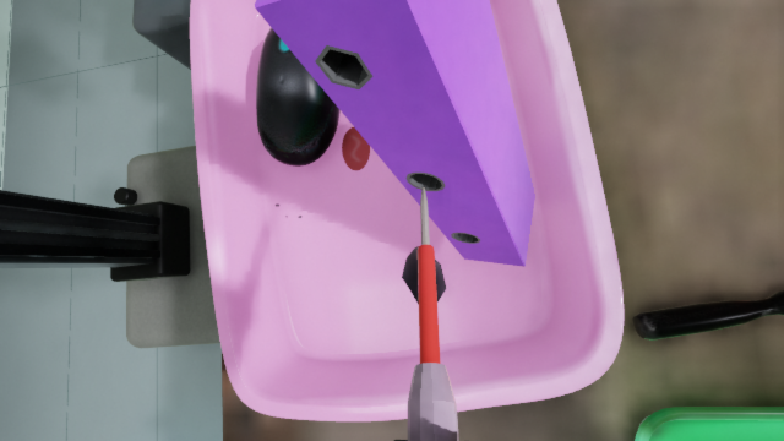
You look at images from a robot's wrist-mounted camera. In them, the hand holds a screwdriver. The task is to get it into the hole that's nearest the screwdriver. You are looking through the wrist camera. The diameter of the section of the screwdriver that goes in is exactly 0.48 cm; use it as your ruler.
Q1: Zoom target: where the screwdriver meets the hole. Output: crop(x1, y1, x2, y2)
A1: crop(370, 120, 500, 250)
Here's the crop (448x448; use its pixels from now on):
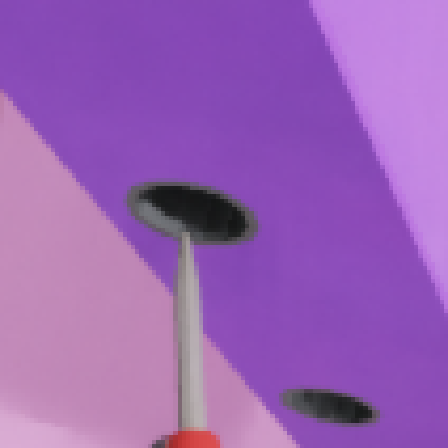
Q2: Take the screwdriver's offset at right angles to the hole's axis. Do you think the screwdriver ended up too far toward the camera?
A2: No
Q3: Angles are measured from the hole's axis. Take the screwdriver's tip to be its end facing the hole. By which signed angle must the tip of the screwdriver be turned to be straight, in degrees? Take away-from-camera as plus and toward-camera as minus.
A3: -16.2°
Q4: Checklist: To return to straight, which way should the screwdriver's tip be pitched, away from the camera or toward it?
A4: The tip should be pitched 16.2° toward the camera.
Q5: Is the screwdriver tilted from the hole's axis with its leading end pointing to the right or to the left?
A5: left
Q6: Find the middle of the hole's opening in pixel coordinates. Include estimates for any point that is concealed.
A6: (191, 214)
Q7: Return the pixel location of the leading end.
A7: (184, 236)
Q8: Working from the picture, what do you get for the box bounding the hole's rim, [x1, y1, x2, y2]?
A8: [135, 186, 247, 241]
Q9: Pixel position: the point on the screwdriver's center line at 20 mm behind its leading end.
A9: (191, 421)
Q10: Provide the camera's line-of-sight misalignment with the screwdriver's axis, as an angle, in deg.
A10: 50.2°
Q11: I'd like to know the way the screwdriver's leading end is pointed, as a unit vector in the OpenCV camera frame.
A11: [0.02, -0.82, 0.57]
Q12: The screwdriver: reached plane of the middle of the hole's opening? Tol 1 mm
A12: yes
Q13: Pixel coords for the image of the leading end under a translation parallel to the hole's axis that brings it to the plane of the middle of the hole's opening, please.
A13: (186, 228)
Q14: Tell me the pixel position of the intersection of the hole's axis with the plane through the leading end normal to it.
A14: (189, 222)
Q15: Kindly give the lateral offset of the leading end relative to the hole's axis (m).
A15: 0.0032 m
